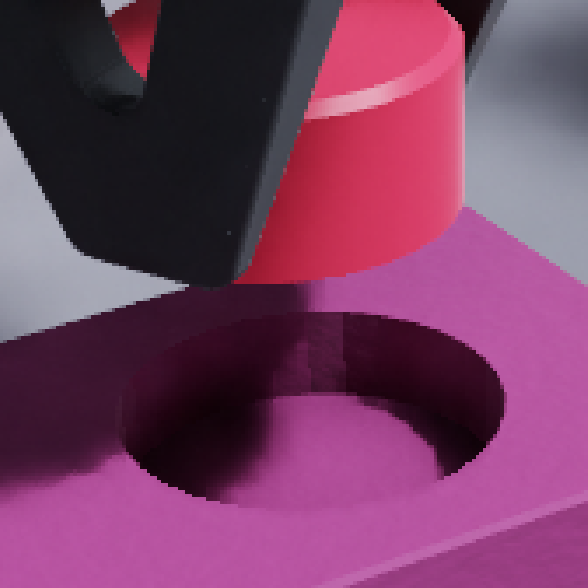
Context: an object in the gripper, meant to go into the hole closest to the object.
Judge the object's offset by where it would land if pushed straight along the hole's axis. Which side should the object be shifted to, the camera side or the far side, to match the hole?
The camera side, 5.9 mm.
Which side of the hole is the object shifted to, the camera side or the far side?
The far side, 5.9 mm.
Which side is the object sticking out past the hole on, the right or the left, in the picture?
left
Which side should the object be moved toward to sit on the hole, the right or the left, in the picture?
right
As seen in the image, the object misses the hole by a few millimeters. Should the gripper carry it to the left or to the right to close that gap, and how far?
To the right, 1.7 mm
